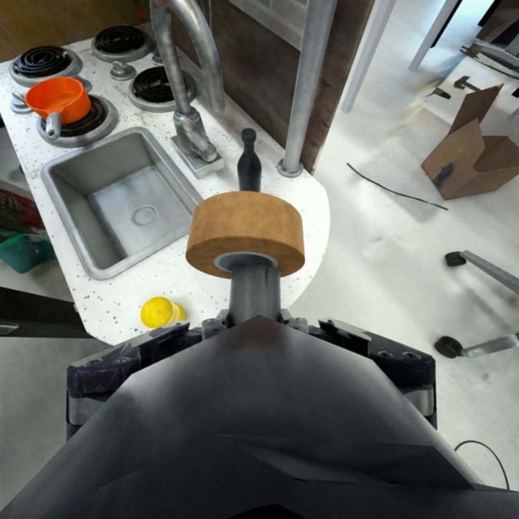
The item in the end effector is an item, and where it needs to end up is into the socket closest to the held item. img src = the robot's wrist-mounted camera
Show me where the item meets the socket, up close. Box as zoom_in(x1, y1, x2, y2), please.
zoom_in(200, 210, 330, 340)
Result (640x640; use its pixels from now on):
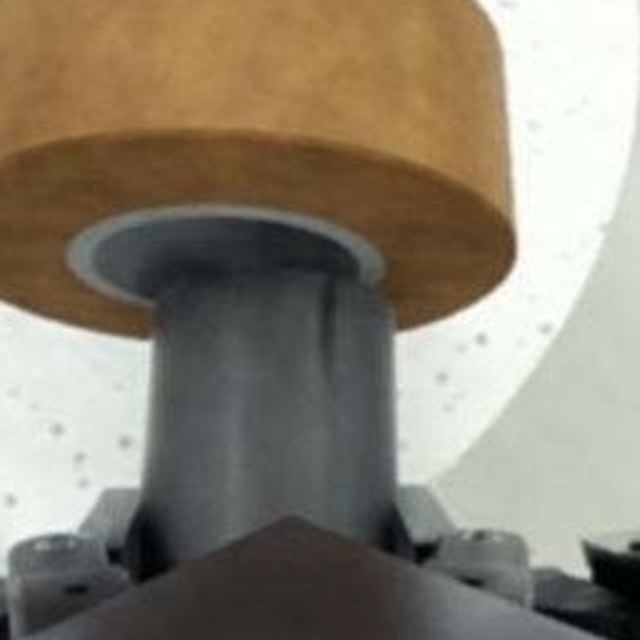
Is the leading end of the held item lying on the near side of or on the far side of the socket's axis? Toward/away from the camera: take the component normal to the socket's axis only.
Far side
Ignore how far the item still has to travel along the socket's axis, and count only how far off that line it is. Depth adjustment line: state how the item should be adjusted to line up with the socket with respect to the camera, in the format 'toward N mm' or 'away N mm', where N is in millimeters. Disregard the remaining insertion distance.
toward 16 mm
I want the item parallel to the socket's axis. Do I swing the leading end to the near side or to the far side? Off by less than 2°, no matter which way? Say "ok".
ok
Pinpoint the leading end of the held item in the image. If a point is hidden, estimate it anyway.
[274, 310]
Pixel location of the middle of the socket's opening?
[226, 269]
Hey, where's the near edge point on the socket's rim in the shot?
[225, 215]
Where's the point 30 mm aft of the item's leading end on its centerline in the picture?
[270, 476]
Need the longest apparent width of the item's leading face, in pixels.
240 px
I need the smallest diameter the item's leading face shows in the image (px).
77 px
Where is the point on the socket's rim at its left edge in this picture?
[92, 264]
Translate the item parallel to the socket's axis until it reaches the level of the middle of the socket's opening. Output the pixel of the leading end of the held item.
[274, 302]
